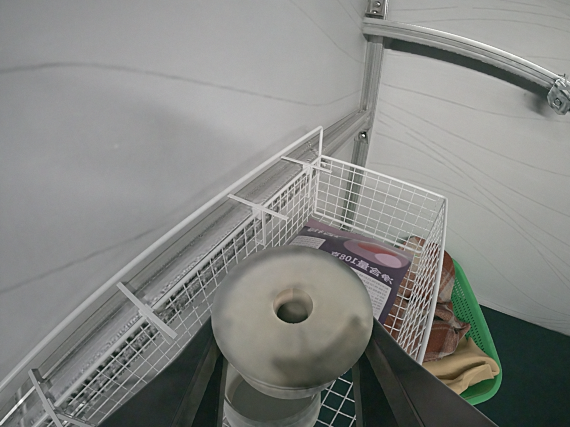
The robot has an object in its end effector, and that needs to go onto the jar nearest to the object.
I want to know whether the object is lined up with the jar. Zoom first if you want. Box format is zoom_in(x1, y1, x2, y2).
zoom_in(180, 207, 400, 427)
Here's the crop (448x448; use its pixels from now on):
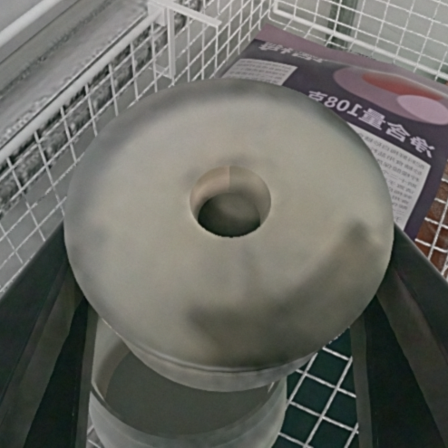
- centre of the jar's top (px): (181, 338)
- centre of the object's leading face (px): (225, 274)
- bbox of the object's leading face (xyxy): [103, 171, 345, 390]
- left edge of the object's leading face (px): (104, 272)
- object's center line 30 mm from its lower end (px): (229, 217)
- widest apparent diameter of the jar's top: 213 px
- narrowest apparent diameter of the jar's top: 191 px
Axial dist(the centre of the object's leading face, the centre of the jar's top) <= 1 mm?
no
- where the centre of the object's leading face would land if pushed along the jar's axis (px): (223, 295)
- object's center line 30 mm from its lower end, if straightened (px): (231, 199)
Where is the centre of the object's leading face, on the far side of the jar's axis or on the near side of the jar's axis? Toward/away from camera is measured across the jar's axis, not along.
far side
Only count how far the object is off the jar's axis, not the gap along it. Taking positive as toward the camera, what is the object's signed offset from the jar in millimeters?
-10 mm
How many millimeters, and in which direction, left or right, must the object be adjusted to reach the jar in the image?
9 mm, left
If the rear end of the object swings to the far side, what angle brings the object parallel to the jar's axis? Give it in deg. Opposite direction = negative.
6
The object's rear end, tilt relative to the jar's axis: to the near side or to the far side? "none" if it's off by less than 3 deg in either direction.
near side
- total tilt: 6 deg
